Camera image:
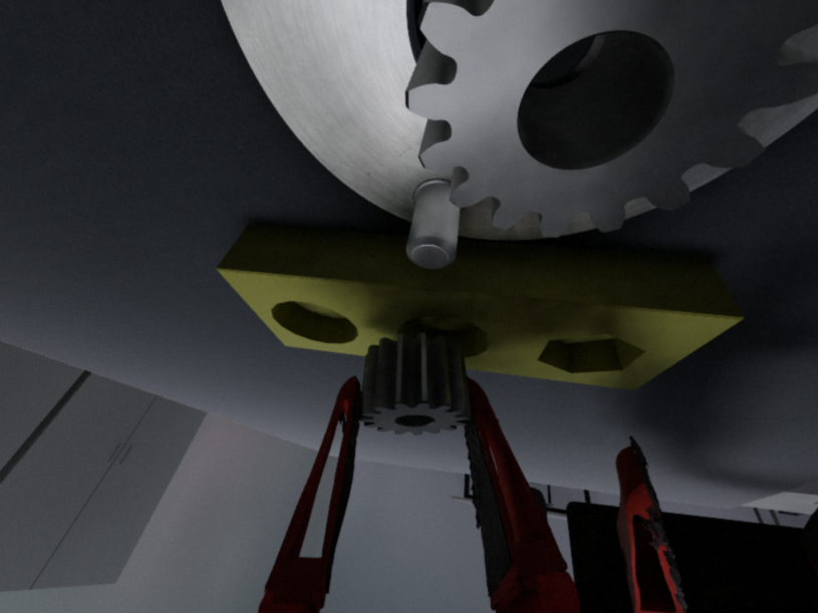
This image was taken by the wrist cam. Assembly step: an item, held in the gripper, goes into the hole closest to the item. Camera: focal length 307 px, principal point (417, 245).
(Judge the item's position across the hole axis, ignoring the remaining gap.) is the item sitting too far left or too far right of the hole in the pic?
too far left
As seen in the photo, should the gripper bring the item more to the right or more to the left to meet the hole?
It should bring it more to the right.
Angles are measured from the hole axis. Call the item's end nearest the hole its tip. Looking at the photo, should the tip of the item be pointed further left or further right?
It should be pointed further right.
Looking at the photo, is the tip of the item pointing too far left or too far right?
It's pointing too far left.
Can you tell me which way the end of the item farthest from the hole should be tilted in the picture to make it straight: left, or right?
Left
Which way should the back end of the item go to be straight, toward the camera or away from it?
Away from the camera, by 3°.
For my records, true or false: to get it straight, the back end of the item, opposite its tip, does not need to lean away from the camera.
False
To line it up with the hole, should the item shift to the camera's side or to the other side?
the other side
